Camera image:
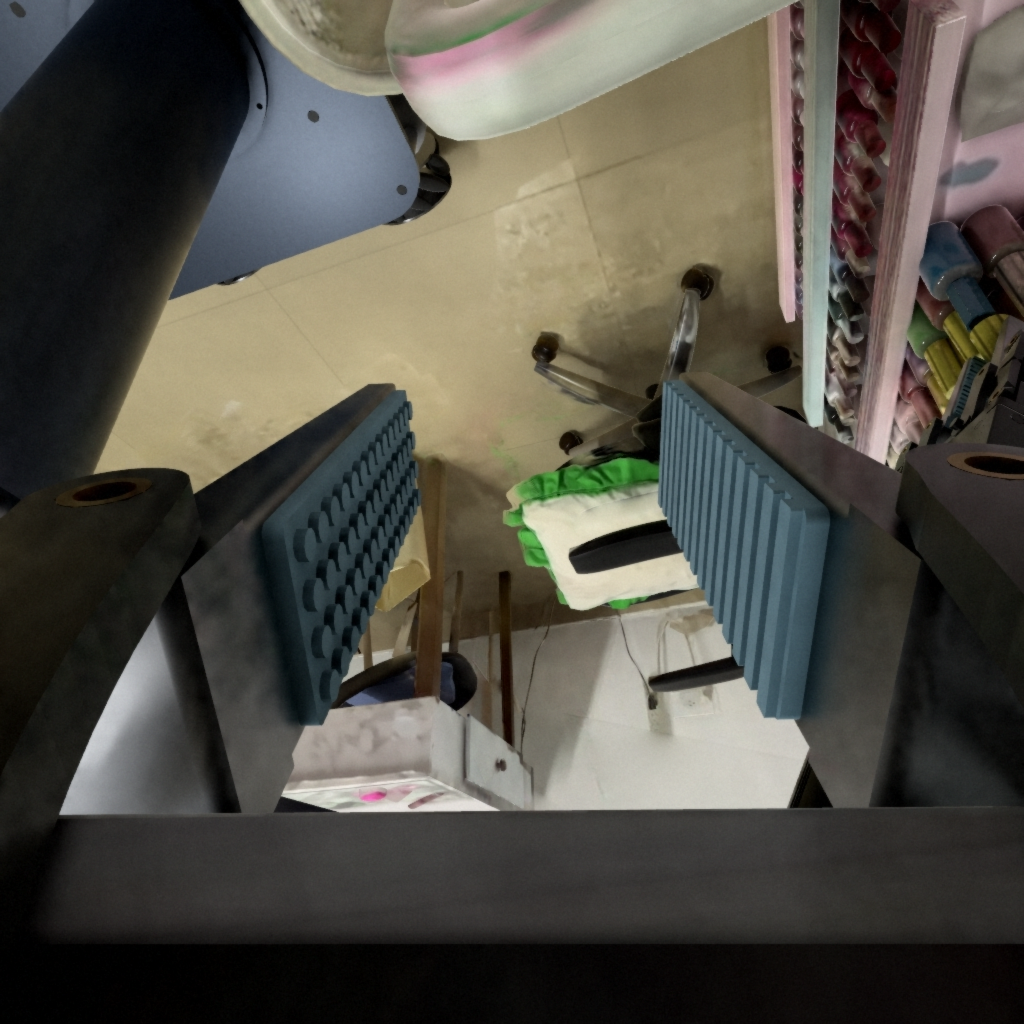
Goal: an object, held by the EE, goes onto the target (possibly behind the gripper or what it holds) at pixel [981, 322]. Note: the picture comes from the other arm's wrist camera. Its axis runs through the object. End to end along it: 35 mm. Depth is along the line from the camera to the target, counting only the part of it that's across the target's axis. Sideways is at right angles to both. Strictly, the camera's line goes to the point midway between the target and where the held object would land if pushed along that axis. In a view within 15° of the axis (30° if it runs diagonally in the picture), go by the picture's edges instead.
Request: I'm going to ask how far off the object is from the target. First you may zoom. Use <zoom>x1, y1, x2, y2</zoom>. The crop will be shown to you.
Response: <zoom>924, 270, 1024, 370</zoom>
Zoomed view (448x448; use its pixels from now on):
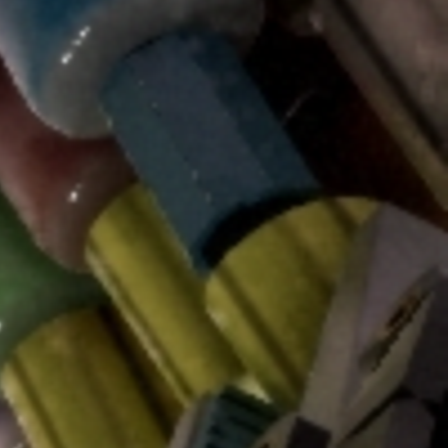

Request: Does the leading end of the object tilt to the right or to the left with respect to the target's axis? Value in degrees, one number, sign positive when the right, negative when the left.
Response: -3

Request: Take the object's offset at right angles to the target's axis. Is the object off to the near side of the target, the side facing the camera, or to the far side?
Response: far

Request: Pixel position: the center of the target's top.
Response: (258, 233)

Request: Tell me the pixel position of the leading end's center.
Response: (294, 260)

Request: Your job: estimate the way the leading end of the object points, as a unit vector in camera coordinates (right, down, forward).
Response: [-0.08, -0.83, 0.56]

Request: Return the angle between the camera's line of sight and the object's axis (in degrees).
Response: 55 degrees

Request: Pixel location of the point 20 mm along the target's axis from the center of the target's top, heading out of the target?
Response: (322, 340)

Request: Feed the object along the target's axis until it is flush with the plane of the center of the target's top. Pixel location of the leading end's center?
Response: (278, 234)
